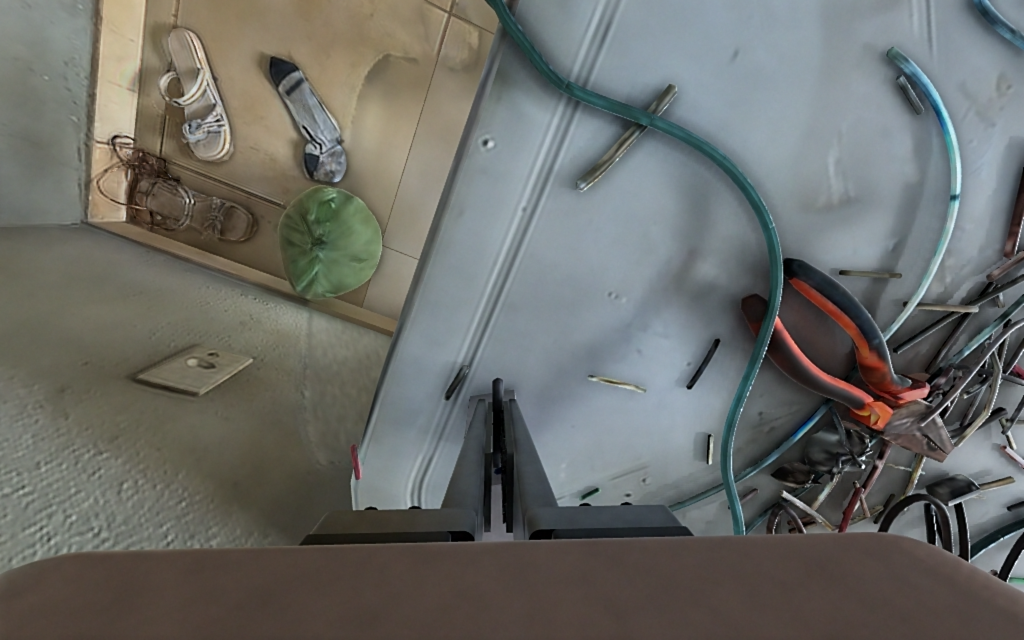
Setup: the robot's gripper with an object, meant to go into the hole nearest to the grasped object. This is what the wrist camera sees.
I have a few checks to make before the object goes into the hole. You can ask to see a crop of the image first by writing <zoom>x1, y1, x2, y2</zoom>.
<zoom>450, 410, 550, 510</zoom>
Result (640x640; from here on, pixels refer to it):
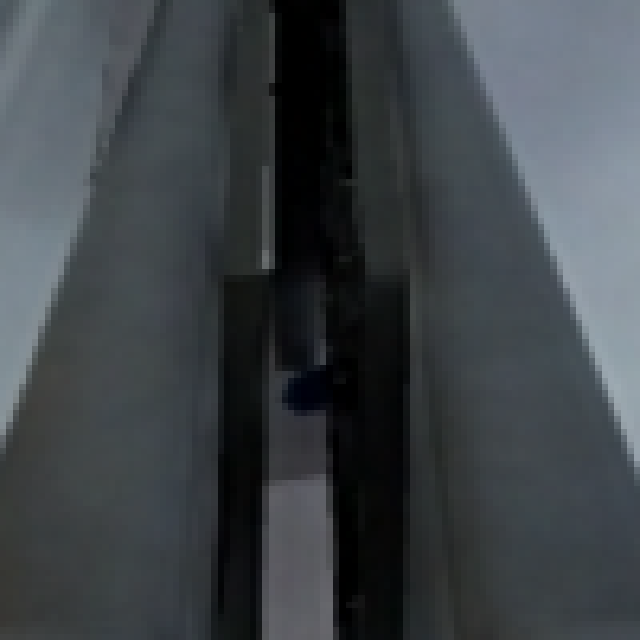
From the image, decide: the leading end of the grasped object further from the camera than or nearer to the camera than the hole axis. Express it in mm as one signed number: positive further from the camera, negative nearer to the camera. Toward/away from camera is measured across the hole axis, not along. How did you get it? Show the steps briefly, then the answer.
Leading end at [298, 372], hole at [330, 383]
Gap along the axis ≈ 1.2 mm
Pushed straight in, it lands at [300, 386]
Its miss has a component of 4.2 px further from the camera
Scale that way ≈ 9.66 px/mm
Offset = 4.2 / 9.66 = 0.4 mm
=> 0.4
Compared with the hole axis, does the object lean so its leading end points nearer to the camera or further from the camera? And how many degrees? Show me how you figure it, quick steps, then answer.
Leading end at [298, 372]
30 mm back along its center line: [303, 33]
If it were straight, that would be at [230, 2]
The difference has a component of 36.2 px nearer to the camera
At about 7.89 px/mm, that's 36.2 / 7.89 = 4.6 mm
Its tail end leans asin(4.6 / 30) = 9° that way, so its leading end points further from the camera
=> 9° further
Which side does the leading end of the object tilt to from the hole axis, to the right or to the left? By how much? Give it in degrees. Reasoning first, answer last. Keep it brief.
Leading end at [298, 372]
30 mm back along its center line: [303, 33]
If it were straight, that would be at [230, 2]
The difference has a component of 66.0 px to the right
At about 15.15 px/mm, that's 66.0 / 15.15 = 4.4 mm
Its tail end leans asin(4.4 / 30) = 8° that way, so its leading end points to the left
=> 8° left
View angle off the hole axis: 51°
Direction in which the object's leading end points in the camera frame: [-0.03, 0.92, 0.40]
